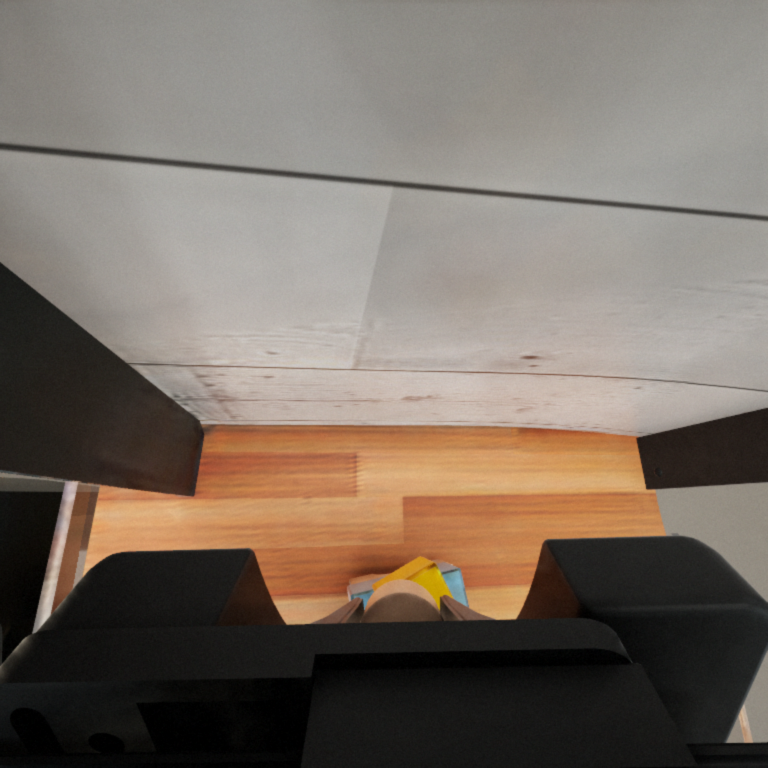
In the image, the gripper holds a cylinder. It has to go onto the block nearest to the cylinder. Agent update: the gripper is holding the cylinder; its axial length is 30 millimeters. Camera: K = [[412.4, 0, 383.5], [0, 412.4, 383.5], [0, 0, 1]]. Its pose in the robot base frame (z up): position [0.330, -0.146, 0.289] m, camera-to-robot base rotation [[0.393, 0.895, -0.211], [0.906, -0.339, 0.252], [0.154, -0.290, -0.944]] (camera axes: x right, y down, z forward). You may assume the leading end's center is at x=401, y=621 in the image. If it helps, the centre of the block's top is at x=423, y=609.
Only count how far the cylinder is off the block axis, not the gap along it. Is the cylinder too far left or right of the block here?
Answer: left
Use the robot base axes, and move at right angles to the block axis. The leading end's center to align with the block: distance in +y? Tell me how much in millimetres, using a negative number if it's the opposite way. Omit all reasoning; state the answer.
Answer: 13.2
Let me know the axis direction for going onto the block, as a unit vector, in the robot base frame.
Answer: [0.00, 0.00, -1.00]
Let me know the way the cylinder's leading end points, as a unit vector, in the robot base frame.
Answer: [0.09, 0.17, -0.98]
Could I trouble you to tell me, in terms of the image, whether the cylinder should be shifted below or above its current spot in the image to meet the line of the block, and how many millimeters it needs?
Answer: Below, 2.5 mm
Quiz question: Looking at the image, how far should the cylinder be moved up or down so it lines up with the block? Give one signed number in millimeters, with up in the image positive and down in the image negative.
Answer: -2.5 mm
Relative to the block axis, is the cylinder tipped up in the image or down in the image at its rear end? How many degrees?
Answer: 0.9° up
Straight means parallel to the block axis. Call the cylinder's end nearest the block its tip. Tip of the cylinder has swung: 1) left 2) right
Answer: 2
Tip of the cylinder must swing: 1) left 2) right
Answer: 1
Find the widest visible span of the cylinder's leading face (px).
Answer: 87
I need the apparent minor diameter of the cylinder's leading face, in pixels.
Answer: 77
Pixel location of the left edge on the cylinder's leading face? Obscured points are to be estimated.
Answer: x=363, y=621
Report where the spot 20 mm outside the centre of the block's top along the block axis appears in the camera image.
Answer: x=435, y=621
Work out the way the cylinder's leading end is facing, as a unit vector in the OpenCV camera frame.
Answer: [0.04, 0.31, 0.95]
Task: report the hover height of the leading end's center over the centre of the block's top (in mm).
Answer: 29.1
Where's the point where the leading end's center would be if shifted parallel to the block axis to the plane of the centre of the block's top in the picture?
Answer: x=389, y=604
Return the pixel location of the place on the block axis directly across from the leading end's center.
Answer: x=441, y=627
